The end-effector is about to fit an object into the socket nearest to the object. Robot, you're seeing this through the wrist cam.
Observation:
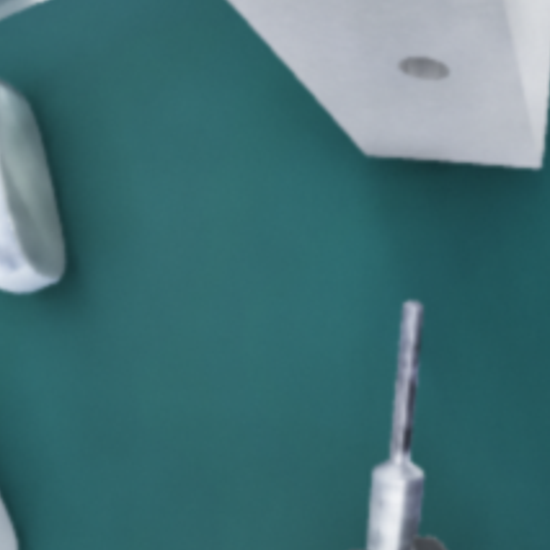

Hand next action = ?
Swing the object's back end 4° left and 11° to the near side, pivoting on its leading end. Move the object 3 mm left and 4 mm to the far side. Then push it straight in.
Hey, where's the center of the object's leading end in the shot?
(413, 301)
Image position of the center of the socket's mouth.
(424, 68)
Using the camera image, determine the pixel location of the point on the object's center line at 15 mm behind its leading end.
(401, 437)
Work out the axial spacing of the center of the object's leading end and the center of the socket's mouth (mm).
29
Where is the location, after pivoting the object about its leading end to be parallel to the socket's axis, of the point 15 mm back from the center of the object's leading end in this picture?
(392, 440)
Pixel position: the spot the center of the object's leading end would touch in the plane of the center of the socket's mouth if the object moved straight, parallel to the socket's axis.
(449, 59)
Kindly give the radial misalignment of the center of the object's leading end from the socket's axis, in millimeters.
5
